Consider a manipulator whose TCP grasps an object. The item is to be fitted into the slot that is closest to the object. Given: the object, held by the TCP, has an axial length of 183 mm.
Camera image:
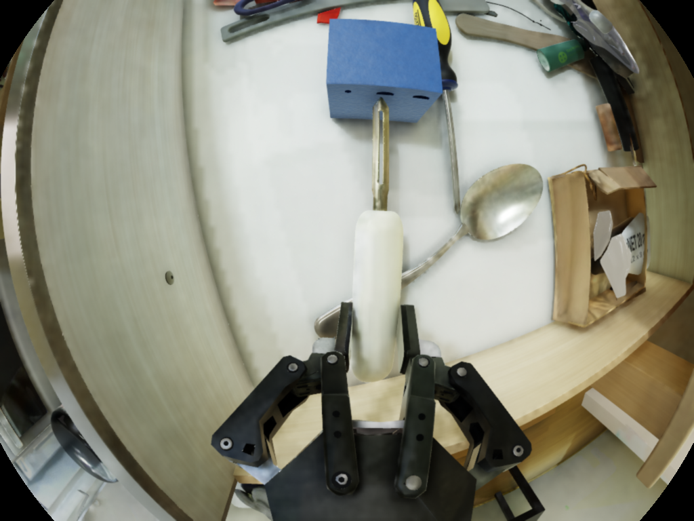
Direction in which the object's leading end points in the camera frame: [0.03, -0.98, -0.19]
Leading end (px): [381, 97]
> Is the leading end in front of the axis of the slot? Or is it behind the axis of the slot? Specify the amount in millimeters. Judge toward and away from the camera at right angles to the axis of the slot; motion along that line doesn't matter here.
1.9 mm behind
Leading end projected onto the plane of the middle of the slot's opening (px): [381, 94]
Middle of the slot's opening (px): [385, 93]
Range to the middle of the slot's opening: 17.2 cm
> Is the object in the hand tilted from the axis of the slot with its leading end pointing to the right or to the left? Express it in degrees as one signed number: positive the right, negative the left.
1
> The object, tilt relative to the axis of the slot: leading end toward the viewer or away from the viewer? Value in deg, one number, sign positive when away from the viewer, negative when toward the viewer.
-1
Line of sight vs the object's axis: 66°
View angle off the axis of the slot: 64°
